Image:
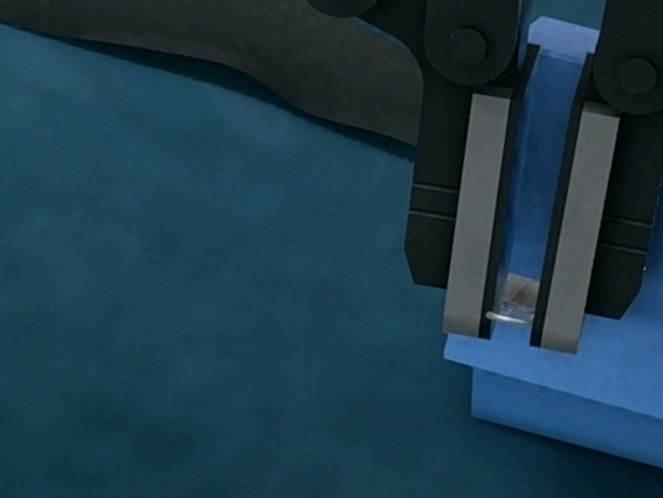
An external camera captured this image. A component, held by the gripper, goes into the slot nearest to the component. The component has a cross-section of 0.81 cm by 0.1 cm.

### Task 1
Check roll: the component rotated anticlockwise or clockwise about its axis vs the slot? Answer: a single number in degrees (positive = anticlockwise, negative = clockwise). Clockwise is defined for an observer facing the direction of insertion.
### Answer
3
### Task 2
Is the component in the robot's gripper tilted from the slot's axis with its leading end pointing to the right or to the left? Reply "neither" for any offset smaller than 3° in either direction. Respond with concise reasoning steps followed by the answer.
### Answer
Leading end at (524,307)
30 mm back along its center line: (510,320)
If it were straight, that would be at (476,364)
The difference has a component of 33.0 px to the right
At about 7.14 px/mm, that's 33.0 / 7.14 = 4.6 mm
Its tail end leans asin(4.6 / 30) = 9° that way, so its leading end points to the left
So: left
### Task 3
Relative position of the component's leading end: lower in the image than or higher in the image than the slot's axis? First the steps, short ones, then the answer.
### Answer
Leading end at (524,307), slot at (541,300)
Gap along the axis ≈ 10.8 mm
Pushed straight in, it lands at (540,289)
Its miss has a component of 11.1 px toward the top of the picture
Scale that way ≈ 6.48 px/mm
Offset = 11.1 / 6.48 = 1.7 mm
So: higher
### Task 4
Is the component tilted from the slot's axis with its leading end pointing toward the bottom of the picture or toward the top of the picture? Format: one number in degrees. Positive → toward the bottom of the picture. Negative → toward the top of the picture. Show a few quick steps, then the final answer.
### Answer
Leading end at (524,307)
30 mm back along its center line: (510,320)
If it were straight, that would be at (476,364)
The difference has a component of 44.1 px toward the top of the picture
At about 7.06 px/mm, that's 44.1 / 7.06 = 6.2 mm
Its tail end leans asin(6.2 / 30) = 12° that way, so its leading end points toward the bottom of the picture
So: 12
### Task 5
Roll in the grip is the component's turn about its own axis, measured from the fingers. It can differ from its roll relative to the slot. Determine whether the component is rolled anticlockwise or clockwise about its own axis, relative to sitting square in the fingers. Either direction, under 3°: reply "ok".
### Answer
ok
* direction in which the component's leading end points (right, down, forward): [0.05, -0.02, 1.00]
